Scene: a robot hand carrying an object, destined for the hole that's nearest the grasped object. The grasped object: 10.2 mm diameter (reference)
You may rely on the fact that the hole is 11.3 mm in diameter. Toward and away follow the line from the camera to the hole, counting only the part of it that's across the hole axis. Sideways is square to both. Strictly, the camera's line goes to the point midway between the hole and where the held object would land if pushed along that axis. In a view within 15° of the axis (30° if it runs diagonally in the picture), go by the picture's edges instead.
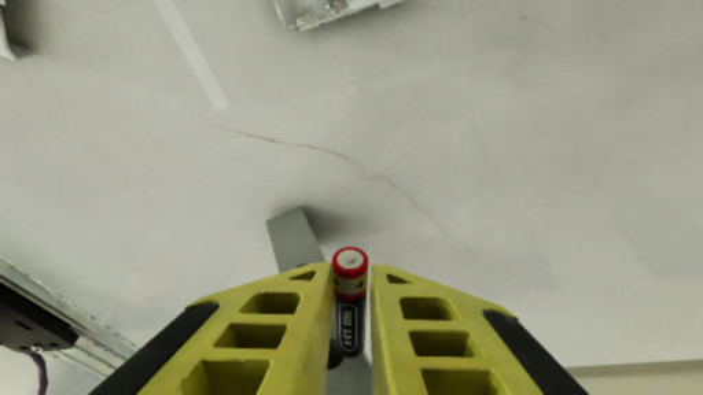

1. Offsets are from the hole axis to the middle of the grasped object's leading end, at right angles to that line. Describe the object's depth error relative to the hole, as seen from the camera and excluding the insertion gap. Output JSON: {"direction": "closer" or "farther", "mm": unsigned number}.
{"direction": "closer", "mm": 5}
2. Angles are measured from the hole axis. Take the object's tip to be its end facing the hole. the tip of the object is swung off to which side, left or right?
left
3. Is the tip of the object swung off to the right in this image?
No.
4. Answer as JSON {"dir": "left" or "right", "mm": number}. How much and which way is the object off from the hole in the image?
{"dir": "right", "mm": 8}
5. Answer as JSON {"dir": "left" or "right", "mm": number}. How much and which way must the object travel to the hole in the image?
{"dir": "left", "mm": 8}
